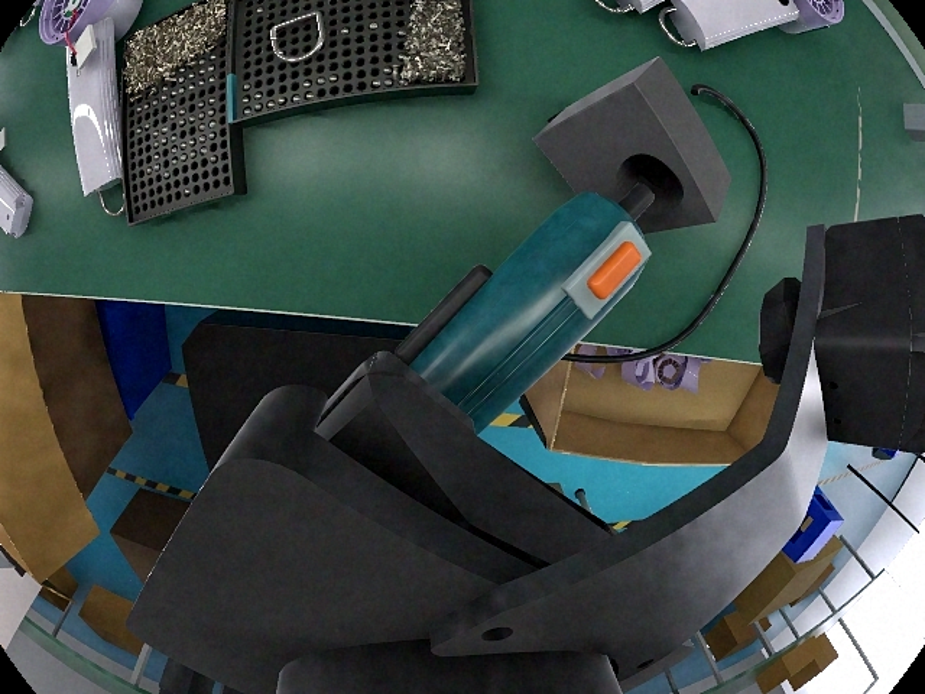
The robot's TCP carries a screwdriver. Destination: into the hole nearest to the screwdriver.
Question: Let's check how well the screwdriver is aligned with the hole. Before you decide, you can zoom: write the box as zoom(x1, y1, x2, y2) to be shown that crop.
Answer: zoom(470, 80, 740, 350)
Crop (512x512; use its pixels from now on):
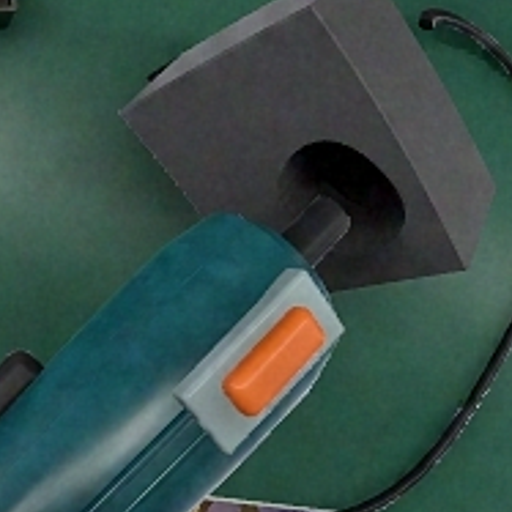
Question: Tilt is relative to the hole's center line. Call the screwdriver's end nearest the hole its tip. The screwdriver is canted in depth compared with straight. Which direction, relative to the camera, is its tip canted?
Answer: Toward the camera
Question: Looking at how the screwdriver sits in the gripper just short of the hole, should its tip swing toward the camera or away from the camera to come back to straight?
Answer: Its tip should swing 19° away from the camera.
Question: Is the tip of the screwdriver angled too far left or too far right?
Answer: Too far right
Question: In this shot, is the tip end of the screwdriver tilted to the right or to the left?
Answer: It's tilted to the right.
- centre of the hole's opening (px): (339, 200)
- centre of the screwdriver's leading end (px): (333, 212)
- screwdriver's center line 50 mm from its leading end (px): (171, 381)
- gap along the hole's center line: 4.9 mm
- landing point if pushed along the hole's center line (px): (340, 199)
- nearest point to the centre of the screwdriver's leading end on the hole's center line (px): (331, 213)
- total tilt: 22 degrees
